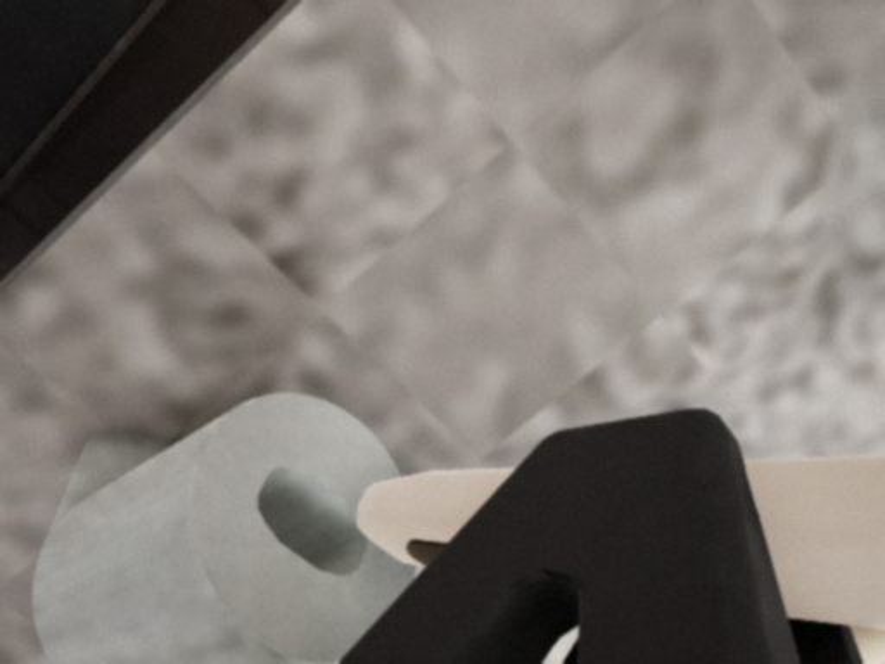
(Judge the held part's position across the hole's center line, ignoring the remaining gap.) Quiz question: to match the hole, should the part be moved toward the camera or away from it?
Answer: Toward it

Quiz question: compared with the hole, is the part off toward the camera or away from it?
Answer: Away from it

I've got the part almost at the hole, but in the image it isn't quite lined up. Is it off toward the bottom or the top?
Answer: bottom

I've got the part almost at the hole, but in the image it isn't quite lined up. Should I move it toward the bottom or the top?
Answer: top

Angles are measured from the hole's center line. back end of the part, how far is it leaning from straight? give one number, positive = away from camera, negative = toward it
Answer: -5°

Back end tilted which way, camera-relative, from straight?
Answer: Toward the camera.

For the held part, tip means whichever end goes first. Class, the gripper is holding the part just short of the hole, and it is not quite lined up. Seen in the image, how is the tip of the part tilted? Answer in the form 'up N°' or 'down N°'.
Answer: up 15°

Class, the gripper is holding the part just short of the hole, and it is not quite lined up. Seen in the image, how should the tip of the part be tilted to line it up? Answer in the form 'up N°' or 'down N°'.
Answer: down 15°

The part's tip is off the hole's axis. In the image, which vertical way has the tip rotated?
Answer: Up
